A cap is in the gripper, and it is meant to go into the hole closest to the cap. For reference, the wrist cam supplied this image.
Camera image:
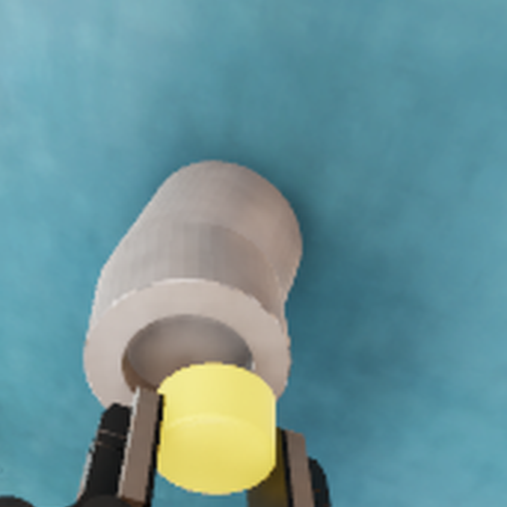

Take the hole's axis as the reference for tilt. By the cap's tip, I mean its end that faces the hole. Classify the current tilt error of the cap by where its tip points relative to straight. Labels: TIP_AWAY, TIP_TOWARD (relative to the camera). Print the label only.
TIP_TOWARD
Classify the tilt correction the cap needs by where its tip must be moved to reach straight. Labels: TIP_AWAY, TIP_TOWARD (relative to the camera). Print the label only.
TIP_AWAY
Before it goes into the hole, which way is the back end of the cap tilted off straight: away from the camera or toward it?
The back end is tilted 5.3° away from the camera.
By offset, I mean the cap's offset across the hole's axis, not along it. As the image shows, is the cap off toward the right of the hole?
Yes
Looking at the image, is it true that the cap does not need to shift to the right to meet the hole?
Yes
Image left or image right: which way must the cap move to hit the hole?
Image left
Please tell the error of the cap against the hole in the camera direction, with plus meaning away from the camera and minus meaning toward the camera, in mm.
-1.9 mm
